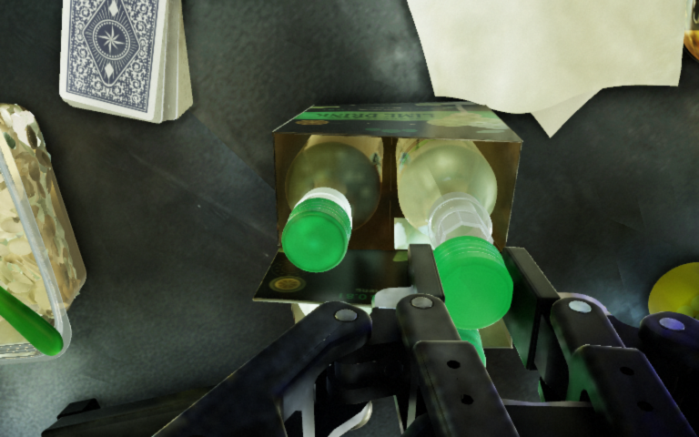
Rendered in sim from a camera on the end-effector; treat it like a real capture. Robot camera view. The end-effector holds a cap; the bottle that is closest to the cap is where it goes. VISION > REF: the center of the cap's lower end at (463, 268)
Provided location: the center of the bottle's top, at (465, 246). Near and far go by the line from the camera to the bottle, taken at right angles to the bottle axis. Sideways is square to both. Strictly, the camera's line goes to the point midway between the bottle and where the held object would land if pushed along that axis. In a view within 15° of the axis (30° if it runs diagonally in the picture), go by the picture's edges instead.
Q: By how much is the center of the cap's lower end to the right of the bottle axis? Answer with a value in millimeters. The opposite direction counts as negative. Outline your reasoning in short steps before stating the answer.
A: Leading end at (463, 268), bottle at (465, 246)
Gap along the axis ≈ 21.6 mm
Pushed straight on, it lands at (455, 243)
Its miss has a component of 8.7 px to the left
Scale that way ≈ 2.76 px/mm
Offset = 8.7 / 2.76 = 3.2 mm
=> -3.2

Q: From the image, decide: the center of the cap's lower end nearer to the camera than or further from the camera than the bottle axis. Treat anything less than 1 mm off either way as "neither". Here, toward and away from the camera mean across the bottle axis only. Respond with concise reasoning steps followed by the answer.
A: Leading end at (463, 268), bottle at (465, 246)
Gap along the axis ≈ 21.6 mm
Pushed straight on, it lands at (455, 243)
Its miss has a component of 6.3 px nearer to the camera
Scale that way ≈ 2.48 px/mm
Offset = 6.3 / 2.48 = 2.5 mm
=> Nearer

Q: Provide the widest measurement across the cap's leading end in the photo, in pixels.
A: 77

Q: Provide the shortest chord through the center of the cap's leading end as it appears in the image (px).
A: 67

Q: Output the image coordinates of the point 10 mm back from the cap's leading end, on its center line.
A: (468, 283)

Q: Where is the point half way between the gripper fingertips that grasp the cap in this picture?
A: (463, 271)

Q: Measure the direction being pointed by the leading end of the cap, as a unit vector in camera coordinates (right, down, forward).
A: [0.05, -0.37, 0.93]

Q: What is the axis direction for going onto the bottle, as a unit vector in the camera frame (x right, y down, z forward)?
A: [0.07, -0.35, 0.94]

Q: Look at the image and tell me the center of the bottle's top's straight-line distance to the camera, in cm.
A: 19.6 cm
